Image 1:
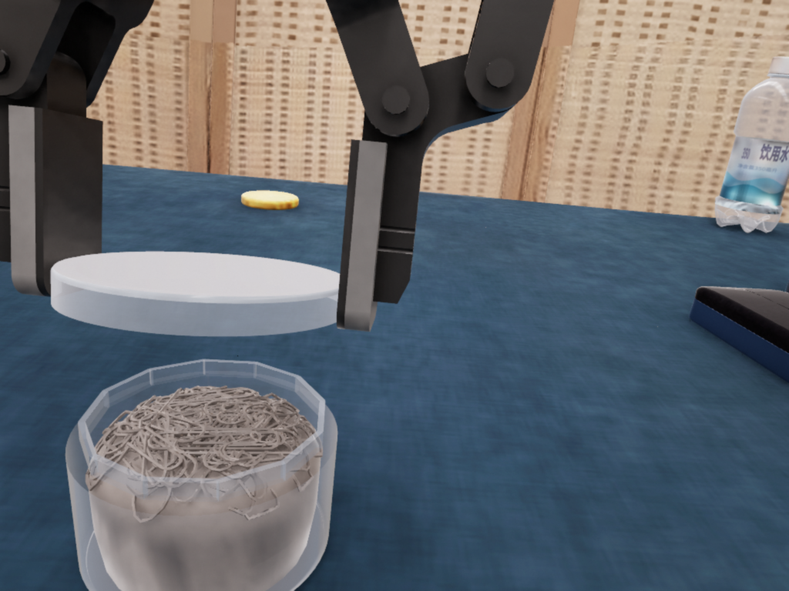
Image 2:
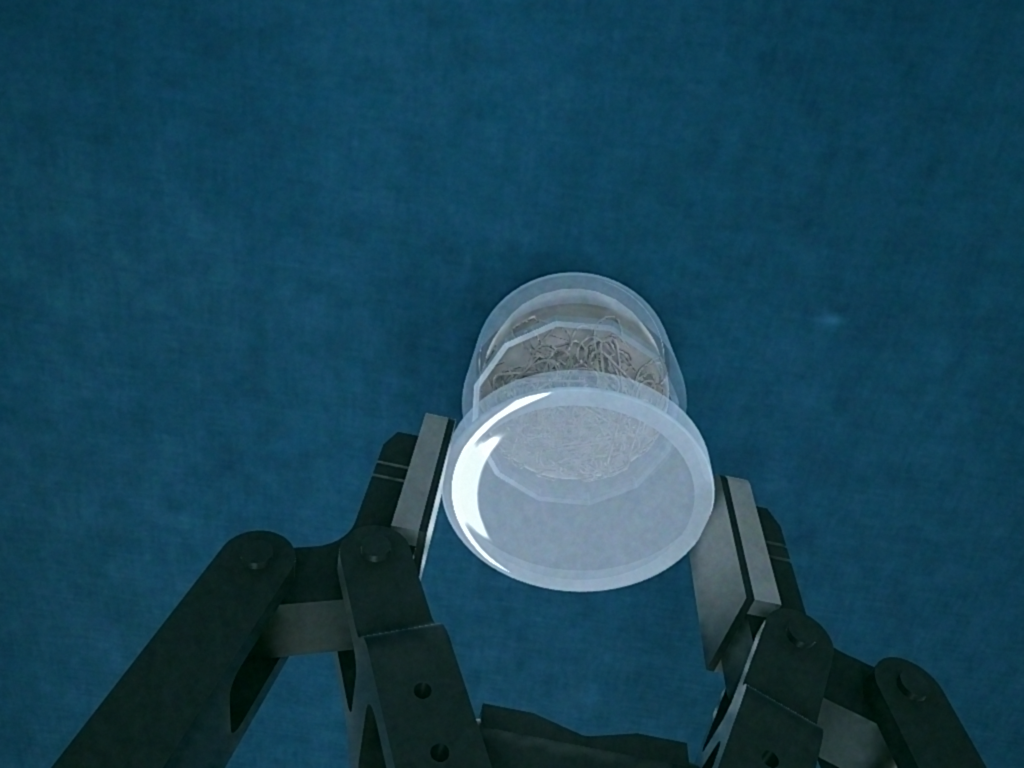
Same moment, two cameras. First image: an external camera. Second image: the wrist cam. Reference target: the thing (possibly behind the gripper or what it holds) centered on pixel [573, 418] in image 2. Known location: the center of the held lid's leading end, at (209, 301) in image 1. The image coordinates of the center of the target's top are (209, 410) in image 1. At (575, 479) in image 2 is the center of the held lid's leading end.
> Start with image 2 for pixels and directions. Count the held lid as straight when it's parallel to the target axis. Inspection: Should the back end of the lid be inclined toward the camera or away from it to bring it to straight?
The back end should be inclined 9° toward the camera.
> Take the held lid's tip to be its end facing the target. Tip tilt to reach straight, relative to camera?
9° away from the camera.
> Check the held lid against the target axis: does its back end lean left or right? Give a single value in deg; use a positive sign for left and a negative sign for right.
+2
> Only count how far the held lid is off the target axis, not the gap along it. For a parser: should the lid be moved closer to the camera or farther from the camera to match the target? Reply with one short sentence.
It should be moved closer to the camera.
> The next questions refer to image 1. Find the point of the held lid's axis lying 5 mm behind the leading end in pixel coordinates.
(210, 279)
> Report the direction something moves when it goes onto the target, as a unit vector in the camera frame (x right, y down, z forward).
[-0.09, 0.94, 0.33]
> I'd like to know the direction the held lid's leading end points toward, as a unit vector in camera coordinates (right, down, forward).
[-0.09, 0.98, 0.17]
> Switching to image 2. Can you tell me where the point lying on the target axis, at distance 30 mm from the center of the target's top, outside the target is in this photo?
(575, 480)
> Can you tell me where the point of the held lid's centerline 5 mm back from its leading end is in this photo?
(575, 494)
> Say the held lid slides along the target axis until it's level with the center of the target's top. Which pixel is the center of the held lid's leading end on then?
(574, 427)
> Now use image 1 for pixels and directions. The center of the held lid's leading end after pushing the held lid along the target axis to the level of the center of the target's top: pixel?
(210, 404)
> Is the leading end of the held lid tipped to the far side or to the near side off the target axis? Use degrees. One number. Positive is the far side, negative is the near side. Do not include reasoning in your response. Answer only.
-9
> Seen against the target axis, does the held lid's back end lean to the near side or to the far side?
Far side
